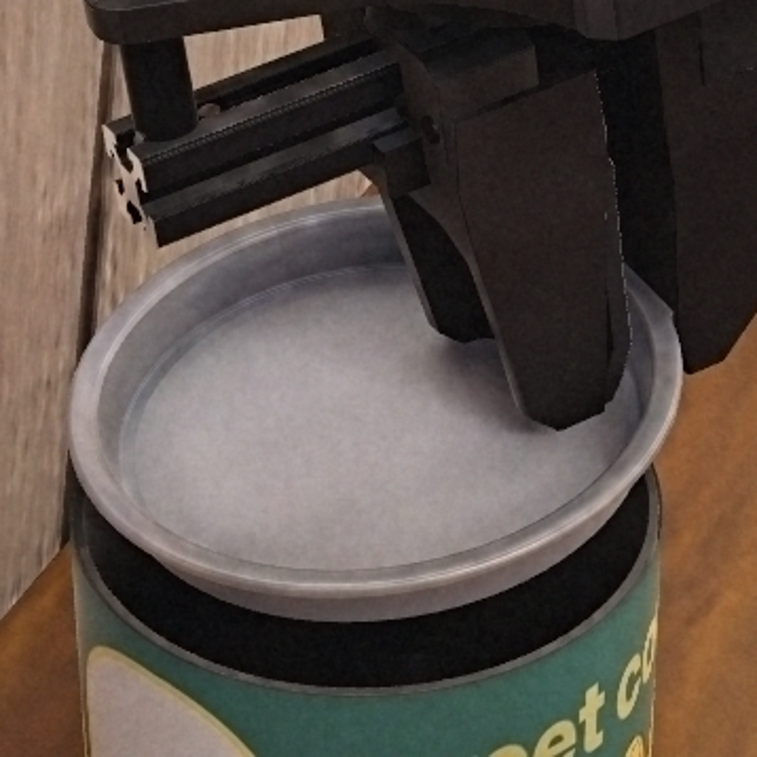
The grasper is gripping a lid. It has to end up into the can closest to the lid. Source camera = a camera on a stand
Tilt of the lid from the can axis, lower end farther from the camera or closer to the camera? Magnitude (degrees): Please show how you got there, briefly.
If it were straight, the lid would be seen about 52° from end-on
It's seen about 50° from end-on
Its tail end leans 52 - 50 = 2° closer to the camera, so its lower end points farther from the camera
So: farther, 2°
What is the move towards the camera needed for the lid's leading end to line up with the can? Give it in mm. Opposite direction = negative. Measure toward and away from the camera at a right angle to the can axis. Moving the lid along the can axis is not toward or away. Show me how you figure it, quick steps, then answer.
Lower end at [381, 438], can at [366, 502]
Gap along the axis ≈ 5.6 mm
Pushed straight in, it lands at [381, 477]
Its miss has a component of 24.7 px farther from the camera
Scale that way ≈ 5.75 px/mm
Offset = 24.7 / 5.75 = 4.3 mm
So: 4.3
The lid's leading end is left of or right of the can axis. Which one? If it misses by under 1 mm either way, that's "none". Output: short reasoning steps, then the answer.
Lower end at [381, 438], can at [366, 502]
Gap along the axis ≈ 5.6 mm
Pushed straight in, it lands at [381, 477]
Its miss has a component of 15.2 px right
Scale that way ≈ 9.09 px/mm
Offset = 15.2 / 9.09 = 1.7 mm
So: right
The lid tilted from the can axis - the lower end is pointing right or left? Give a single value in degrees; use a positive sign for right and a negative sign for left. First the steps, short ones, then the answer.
Lower end at [381, 438]
10 mm back along its center line: [371, 368]
If it were straight, that would be at [380, 365]
The difference has a component of 9.2 px left
At about 9.25 px/mm, that's 9.2 / 9.25 = 1.0 mm
Its tail end leans asin(1.0 / 10) = 6° that way, so its lower end points right
So: 6
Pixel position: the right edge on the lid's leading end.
[651, 414]
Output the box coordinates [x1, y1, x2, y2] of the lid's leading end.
[113, 271, 651, 623]
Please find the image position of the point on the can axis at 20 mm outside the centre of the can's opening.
[364, 357]
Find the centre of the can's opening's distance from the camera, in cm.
42.2 cm
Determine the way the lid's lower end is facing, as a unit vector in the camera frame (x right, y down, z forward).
[0.08, 0.79, 0.61]
